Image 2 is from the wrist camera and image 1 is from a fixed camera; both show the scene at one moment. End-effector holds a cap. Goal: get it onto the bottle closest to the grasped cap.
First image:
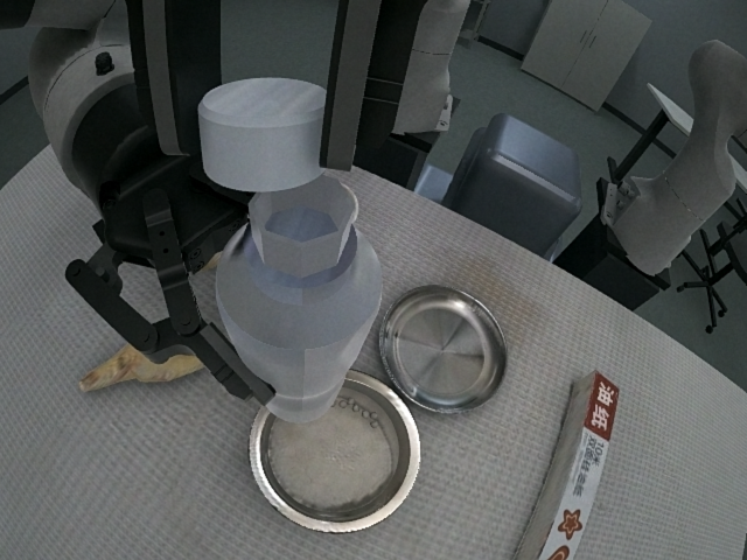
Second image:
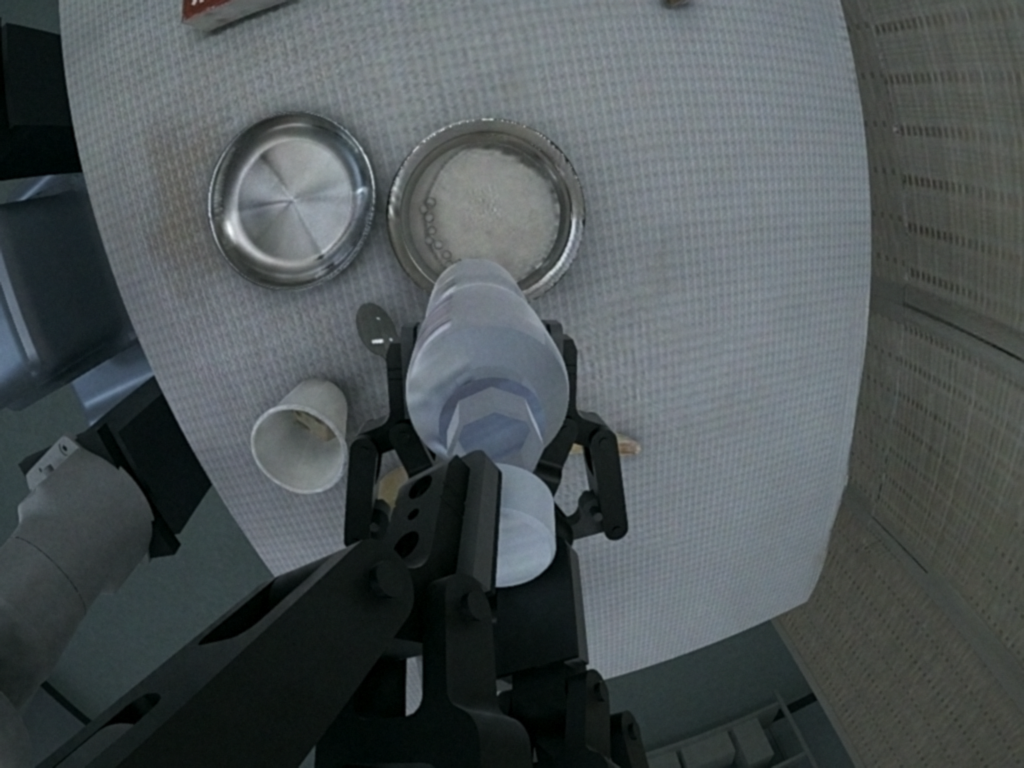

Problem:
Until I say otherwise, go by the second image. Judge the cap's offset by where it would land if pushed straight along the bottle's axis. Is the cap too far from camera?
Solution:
Yes
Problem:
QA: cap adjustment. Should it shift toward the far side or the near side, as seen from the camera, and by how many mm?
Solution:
Near side, 13.9 mm
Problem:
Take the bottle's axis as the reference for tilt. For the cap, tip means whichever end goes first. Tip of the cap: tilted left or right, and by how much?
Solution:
Right by 8°
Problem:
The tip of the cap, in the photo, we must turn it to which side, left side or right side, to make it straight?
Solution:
left
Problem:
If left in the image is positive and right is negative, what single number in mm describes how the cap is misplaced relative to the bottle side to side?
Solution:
+2.0 mm
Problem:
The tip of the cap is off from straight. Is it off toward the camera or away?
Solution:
toward
